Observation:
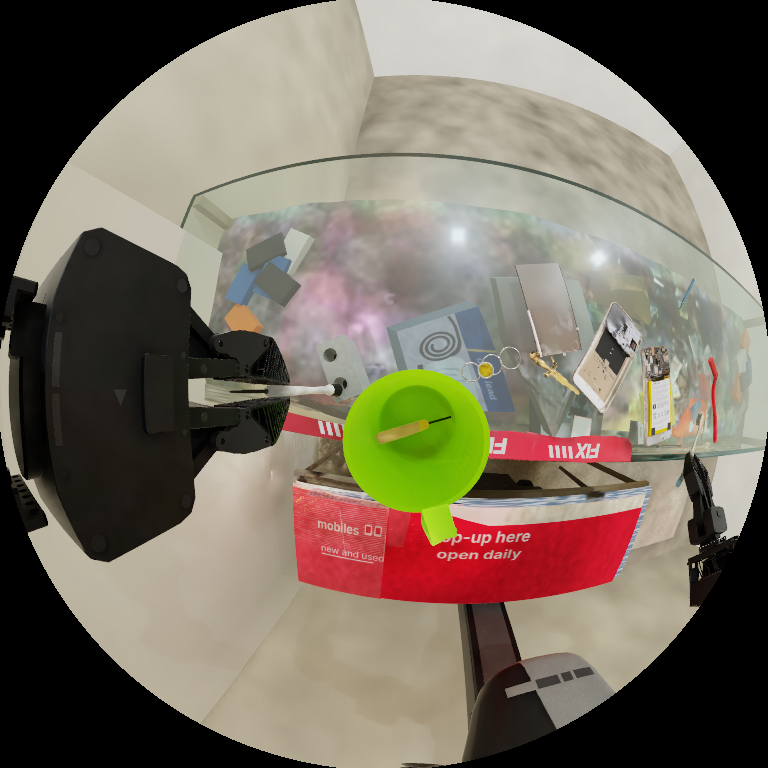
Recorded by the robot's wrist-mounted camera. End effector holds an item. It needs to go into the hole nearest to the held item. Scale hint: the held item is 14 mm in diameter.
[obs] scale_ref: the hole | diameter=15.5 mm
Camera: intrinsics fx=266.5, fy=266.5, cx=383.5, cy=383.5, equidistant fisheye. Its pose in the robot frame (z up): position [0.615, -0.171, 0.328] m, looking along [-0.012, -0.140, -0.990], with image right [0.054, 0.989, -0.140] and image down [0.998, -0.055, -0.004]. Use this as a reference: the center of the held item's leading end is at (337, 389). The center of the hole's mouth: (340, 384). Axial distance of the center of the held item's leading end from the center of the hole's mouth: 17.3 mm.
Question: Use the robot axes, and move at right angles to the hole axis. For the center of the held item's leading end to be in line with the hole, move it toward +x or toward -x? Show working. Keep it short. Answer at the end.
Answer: Move toward the bottom of the picture ≈ -5.9 mm, along [1.00, -0.03, 0.00]
Move further from the camera ≈ 2.2 mm, along [-0.03, -1.00, 0.00]
x: -5.9 × 1.0 + 2.2 × -0.03 = -6.0 mm
Final answer: -x
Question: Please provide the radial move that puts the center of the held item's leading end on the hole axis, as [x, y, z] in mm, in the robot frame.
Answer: [-5.9, -2.0, 0.0]
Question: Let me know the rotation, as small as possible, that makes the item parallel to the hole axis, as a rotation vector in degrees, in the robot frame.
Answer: [-15, 1, 0]
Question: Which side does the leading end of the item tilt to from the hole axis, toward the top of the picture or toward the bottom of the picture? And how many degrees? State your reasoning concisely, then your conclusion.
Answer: Leading end at (337, 389)
50 mm back along its center line: (305, 390)
If it were straight, that would be at (318, 390)
The difference has a component of 0.5 px toward the top of the picture
At about 1.18 px/mm, that's 0.5 / 1.18 = 0.4 mm
Its back end leans asin(0.4 / 50) = 0° that way
Final answer: 0°
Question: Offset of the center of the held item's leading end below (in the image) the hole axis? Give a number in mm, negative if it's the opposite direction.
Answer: 5.9
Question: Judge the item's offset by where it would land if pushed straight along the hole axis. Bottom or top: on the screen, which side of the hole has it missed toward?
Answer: bottom
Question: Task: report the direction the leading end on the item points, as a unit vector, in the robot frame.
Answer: [0.02, 0.26, -0.97]
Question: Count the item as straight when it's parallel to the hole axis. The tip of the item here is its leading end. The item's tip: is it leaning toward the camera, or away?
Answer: toward
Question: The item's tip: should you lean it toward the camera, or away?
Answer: away
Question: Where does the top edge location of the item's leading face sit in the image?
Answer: (337, 382)
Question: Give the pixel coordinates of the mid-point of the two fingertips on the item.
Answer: (284, 390)
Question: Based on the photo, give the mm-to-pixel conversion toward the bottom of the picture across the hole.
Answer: 0.9
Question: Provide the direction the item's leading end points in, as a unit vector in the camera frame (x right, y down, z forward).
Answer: [0.39, 0.01, 0.92]
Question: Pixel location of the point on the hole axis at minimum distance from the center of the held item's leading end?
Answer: (335, 384)
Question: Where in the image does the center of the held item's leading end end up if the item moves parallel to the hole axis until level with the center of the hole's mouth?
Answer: (342, 389)
